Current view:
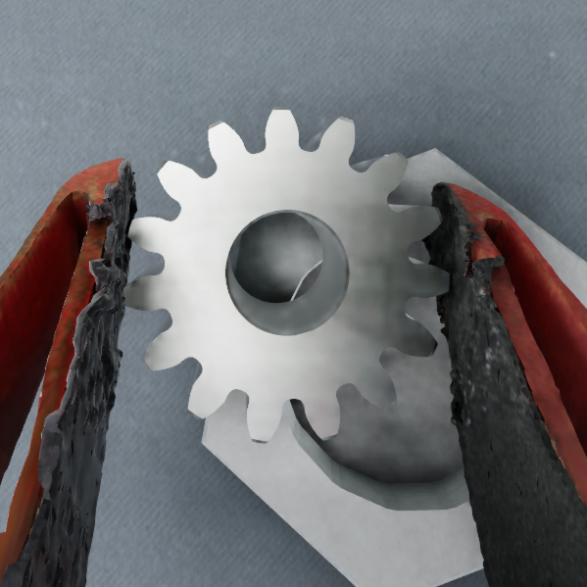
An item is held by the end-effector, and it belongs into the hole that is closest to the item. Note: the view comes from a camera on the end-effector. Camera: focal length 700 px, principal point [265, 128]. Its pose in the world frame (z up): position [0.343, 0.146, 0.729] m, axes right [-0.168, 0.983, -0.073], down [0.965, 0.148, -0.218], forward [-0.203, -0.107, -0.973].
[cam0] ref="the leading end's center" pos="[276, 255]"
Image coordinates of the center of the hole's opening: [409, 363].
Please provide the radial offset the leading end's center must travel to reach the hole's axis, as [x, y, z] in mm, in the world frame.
[13.3, 23.8, 0.0]
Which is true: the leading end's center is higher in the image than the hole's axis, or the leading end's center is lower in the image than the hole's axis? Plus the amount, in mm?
17.1 mm higher
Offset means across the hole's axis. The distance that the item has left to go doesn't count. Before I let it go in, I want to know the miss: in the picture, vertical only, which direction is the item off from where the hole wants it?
Up
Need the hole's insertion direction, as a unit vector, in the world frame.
[0.00, 0.00, -1.00]
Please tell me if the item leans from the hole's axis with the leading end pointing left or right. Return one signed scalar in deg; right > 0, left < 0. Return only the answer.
-7
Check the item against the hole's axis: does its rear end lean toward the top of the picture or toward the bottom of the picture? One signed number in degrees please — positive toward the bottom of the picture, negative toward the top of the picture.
7
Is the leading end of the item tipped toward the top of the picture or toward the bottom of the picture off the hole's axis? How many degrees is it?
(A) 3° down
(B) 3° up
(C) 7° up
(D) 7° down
C
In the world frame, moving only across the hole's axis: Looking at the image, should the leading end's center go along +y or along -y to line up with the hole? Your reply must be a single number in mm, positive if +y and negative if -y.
23.8
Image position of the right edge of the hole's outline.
[548, 364]
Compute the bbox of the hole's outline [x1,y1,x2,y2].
[275, 227, 547, 510]
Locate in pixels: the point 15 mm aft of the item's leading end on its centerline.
[282, 264]
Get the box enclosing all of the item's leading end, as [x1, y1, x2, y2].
[146, 125, 404, 388]
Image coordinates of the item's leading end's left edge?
[144, 257]
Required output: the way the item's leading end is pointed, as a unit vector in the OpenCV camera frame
[-0.04, 0.10, 0.99]
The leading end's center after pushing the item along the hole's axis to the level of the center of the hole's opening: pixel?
[277, 256]
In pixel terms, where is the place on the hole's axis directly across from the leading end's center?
[413, 366]
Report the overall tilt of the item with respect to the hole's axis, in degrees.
10
